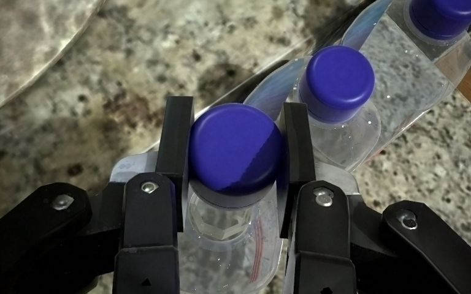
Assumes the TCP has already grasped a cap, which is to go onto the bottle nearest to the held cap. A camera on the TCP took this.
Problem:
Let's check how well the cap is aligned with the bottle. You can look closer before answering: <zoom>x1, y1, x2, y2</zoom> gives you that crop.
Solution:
<zoom>170, 100, 350, 280</zoom>
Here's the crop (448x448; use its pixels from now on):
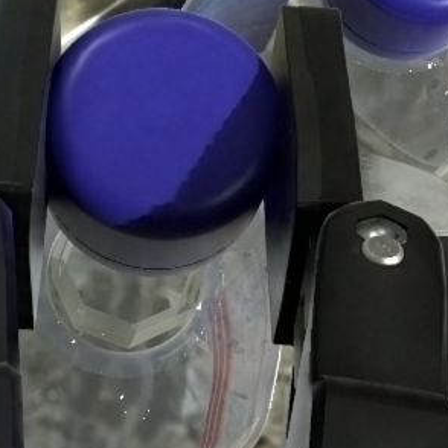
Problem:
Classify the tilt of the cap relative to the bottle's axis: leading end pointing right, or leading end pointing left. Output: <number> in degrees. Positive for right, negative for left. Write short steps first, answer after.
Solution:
Leading end at (152, 168)
20 mm back along its center line: (164, 111)
If it were straight, that would be at (166, 122)
The difference has a component of 1.8 px left
At about 8.6 px/mm, that's 1.8 / 8.6 = 0.2 mm
Its top leans asin(0.2 / 20) = 1° that way, so its leading end points right
=> +1
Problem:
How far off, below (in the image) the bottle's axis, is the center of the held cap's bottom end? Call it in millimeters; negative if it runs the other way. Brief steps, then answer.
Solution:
Leading end at (152, 168), bottle at (132, 253)
Gap along the axis ≈ 28.2 mm
Pushed straight on, it lands at (137, 217)
Its miss has a component of 36.4 px toward the top of the picture
Scale that way ≈ 6.49 px/mm
Offset = 36.4 / 6.49 = 5.6 mm
=> -5.6
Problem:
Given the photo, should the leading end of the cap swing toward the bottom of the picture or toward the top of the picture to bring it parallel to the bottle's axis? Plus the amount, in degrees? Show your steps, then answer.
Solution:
Leading end at (152, 168)
20 mm back along its center line: (164, 111)
If it were straight, that would be at (166, 122)
The difference has a component of 11.1 px toward the top of the picture
At about 8.23 px/mm, that's 11.1 / 8.23 = 1.3 mm
Its top leans asin(1.3 / 20) = 4° that way, so its leading end points toward the bottom of the picture
=> Up, 4°
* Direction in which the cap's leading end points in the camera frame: [-0.08, 0.37, 0.93]
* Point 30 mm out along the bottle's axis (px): (147, 207)
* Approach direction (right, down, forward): [-0.09, 0.30, 0.95]
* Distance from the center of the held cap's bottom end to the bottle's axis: 5.7 mm
